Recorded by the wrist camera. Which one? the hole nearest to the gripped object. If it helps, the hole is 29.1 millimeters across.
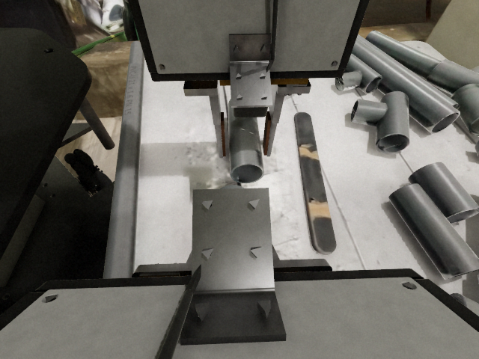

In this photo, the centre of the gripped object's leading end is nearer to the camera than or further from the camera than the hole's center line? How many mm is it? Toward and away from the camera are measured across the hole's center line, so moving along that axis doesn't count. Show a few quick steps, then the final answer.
Leading end at [232, 194], hole at [247, 173]
Gap along the axis ≈ 27.7 mm
Pushed straight in, it lands at [231, 168]
Its miss has a component of 5.9 px nearer to the camera
Scale that way ≈ 0.62 px/mm
Offset = 5.9 / 0.62 = 9.5 mm
Answer: 9.5 mm nearer
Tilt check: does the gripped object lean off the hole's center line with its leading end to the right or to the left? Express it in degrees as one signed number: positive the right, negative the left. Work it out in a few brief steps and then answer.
Leading end at [232, 194]
10 mm back along its center line: [232, 204]
If it were straight, that would be at [232, 204]
The difference has a component of 0.2 px to the left
At about 1.19 px/mm, that's 0.2 / 1.19 = 0.2 mm
Its back end leans asin(0.2 / 10) = 1° that way, so its leading end points to the right
Answer: 1
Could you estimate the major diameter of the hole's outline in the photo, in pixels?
30
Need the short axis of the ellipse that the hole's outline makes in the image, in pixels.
17
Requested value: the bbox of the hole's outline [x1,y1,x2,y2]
[232, 164, 262, 181]
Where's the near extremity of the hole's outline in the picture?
[247, 164]
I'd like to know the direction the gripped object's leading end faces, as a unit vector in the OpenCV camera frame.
[-0.03, -0.78, 0.63]
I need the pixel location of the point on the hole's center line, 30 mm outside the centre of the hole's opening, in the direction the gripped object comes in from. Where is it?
[249, 201]
